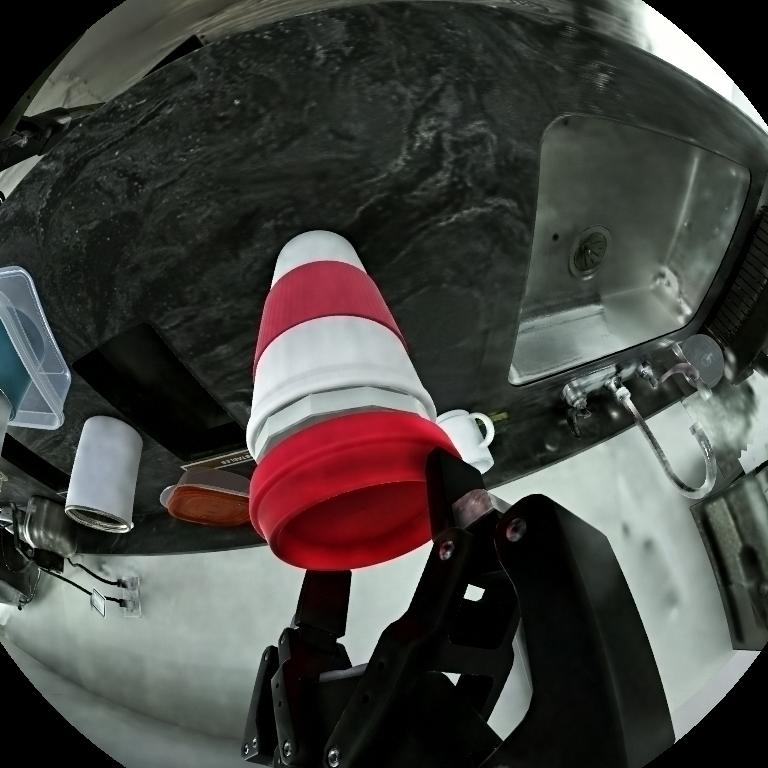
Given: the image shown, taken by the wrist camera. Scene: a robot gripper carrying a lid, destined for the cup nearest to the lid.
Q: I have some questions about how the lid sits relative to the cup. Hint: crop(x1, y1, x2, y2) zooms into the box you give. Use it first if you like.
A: crop(140, 300, 470, 630)
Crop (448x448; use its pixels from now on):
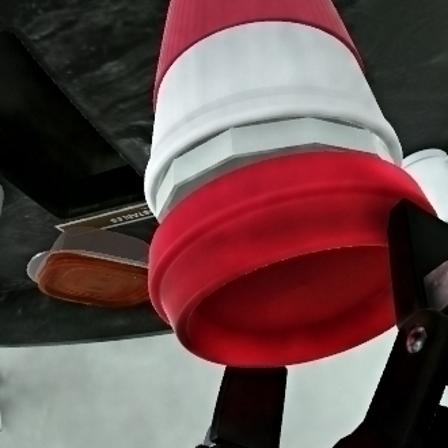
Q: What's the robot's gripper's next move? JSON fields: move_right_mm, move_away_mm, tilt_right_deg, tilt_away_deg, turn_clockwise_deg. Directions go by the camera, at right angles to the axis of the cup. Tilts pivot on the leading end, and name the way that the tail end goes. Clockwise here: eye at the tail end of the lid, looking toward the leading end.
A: {"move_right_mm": -1.4, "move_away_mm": 0.0, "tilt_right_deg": -4, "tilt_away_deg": 12, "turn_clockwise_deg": 0}
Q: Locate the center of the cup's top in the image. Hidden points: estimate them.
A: [281, 216]
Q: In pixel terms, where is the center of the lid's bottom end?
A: [293, 256]
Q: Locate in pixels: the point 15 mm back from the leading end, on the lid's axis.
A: [305, 296]
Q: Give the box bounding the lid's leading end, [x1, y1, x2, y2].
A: [149, 151, 425, 320]
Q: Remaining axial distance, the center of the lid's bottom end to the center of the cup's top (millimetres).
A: 14.5 mm
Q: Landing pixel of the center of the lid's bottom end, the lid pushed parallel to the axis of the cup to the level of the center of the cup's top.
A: [285, 216]
